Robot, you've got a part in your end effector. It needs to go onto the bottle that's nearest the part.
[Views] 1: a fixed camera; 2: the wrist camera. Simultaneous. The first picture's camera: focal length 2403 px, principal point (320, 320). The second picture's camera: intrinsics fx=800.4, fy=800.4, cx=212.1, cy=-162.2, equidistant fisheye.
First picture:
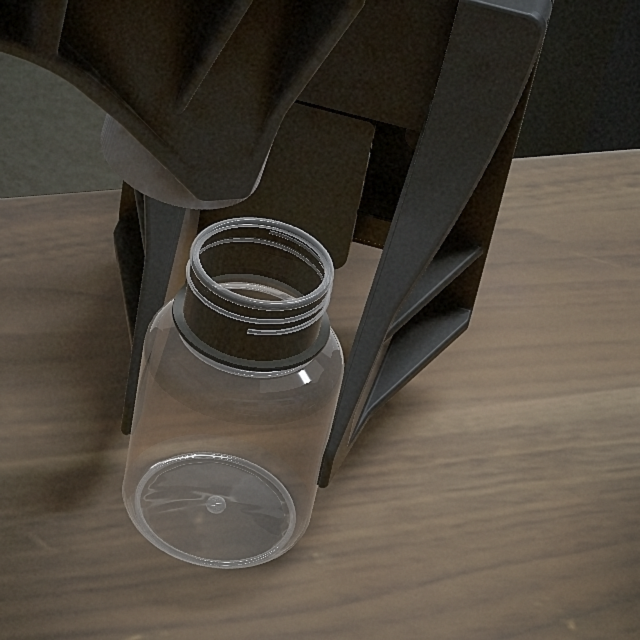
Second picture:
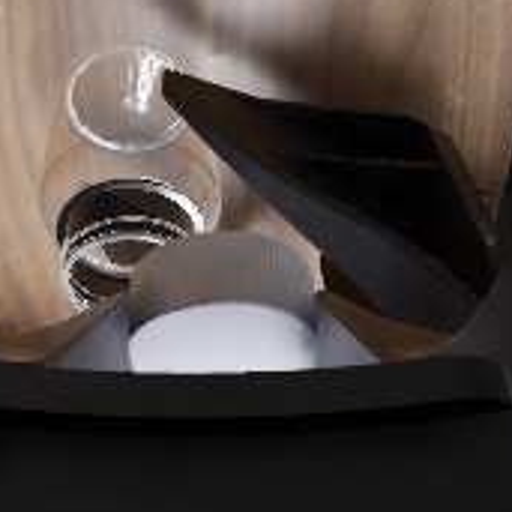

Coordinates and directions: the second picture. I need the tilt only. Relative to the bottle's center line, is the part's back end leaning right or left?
Left
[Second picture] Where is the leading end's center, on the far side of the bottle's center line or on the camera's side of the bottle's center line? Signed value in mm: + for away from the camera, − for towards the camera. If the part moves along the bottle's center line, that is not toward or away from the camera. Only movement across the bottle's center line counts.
-14.8
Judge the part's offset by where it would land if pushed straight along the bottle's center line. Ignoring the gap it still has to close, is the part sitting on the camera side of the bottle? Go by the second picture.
Yes
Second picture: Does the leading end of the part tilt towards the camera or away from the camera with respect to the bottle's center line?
Towards
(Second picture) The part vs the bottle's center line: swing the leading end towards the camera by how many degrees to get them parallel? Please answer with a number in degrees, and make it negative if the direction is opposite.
-5
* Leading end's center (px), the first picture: (181, 155)
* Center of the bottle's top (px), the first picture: (262, 259)
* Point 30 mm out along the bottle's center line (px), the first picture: (284, 149)
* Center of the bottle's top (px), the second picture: (131, 284)
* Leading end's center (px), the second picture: (226, 286)
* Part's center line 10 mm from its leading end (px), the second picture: (227, 325)
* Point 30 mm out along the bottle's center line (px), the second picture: (135, 387)
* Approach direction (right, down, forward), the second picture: [-0.09, -0.28, 0.96]
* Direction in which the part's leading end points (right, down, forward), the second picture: [-0.01, -0.36, 0.93]
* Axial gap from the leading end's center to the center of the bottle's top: 15.8 mm
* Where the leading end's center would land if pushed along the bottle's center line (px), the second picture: (218, 234)
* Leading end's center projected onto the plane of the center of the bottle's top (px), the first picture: (172, 211)
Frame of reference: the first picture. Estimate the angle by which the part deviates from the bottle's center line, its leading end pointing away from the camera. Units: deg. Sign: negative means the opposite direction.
3
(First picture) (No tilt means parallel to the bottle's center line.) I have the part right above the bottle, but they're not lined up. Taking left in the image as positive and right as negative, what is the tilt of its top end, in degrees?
-6°
